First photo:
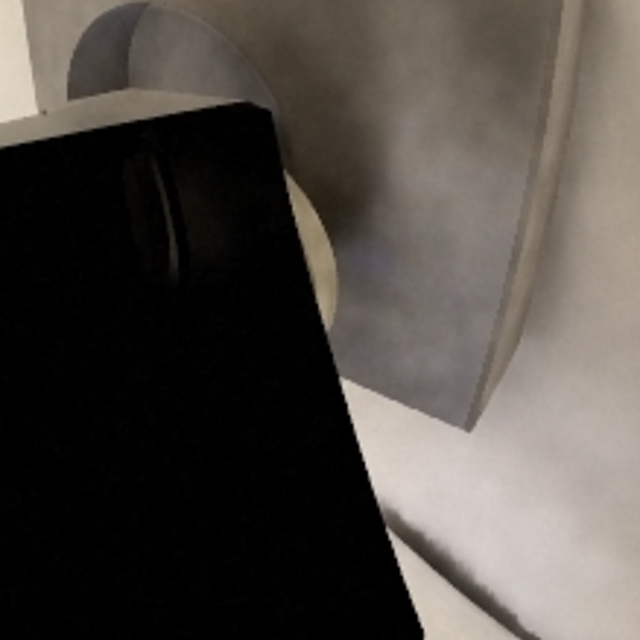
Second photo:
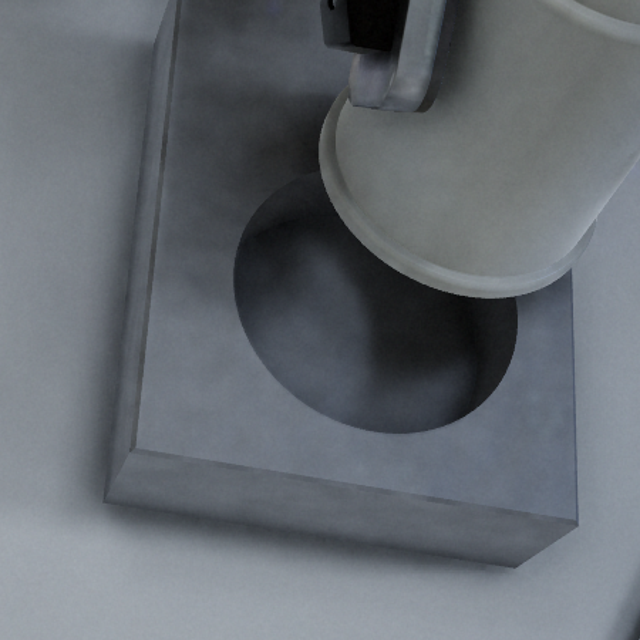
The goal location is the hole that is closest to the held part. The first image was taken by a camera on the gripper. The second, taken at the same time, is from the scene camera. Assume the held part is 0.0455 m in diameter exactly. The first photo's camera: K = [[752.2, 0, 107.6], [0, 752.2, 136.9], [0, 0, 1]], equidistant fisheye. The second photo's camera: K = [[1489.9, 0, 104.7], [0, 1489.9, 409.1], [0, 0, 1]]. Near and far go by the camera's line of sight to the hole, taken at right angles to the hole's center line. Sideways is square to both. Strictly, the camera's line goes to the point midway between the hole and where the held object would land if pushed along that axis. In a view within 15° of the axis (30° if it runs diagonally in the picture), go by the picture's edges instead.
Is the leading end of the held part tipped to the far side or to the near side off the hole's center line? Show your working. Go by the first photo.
If it were straight, the held part would be seen about 51° from end-on
It's seen about 47° from end-on
Its back end leans 51 - 47 = 4° to the near side, so its leading end points to the far side
Answer: Far side
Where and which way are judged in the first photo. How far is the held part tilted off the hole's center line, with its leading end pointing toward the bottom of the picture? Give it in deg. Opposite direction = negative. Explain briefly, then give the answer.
Leading end at (193, 252)
10 mm back along its center line: (155, 290)
If it were straight, that would be at (148, 286)
The difference has a component of 6.0 px toward the bottom of the picture
At about 7.22 px/mm, that's 6.0 / 7.22 = 0.8 mm
Its back end leans asin(0.8 / 10) = 5° that way, so its leading end points toward the top of the picture
Answer: -5
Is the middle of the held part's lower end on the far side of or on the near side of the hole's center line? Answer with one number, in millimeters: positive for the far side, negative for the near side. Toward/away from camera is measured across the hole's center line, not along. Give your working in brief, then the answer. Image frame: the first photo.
The first photo: leading end at (193, 252), hole at (168, 144)
The second photo: leading end at (455, 179), hole at (377, 295)
Let g be the gap along the axis, d the offset away from the first photo's camera, and s the offset downward in the first photo
s ≈ 16.1 mm
In the first photo it looks 5.1 mm out along the axis: 0.74 g + 0.67 d - 0.06 s = 5.1
In the second photo it looks -1.2 mm across the axis (right is positive): 0.96 d + 0.29 s = -1.2
Solving: g = 13.7 mm, d = -6.1 mm
Answer: -6.1
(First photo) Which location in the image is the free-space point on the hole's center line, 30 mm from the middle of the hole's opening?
(32, 226)
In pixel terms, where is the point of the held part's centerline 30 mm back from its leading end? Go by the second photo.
(537, 48)
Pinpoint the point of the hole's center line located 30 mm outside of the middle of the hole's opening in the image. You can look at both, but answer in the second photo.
(448, 201)
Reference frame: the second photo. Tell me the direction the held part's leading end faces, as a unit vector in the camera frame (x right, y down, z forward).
[-0.19, 0.49, 0.85]
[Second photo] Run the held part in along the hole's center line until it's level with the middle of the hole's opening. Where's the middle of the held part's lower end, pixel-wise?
(423, 221)
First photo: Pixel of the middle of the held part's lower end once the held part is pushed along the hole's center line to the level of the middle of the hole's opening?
(246, 211)
